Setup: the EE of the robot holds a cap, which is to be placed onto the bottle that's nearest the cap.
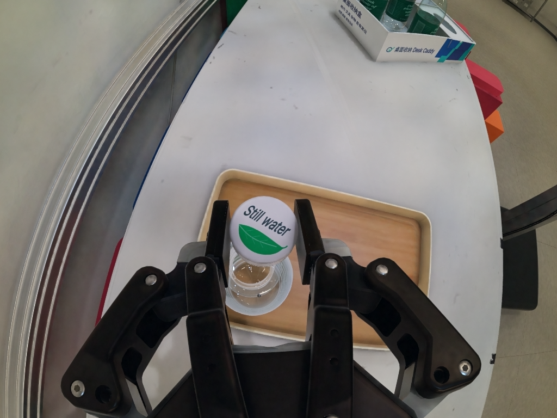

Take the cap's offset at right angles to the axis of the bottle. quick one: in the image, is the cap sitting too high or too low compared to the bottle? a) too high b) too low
a

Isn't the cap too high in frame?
Yes

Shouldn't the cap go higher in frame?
No

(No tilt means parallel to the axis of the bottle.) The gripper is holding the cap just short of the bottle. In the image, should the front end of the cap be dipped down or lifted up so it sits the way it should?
down

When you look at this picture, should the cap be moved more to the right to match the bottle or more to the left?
left
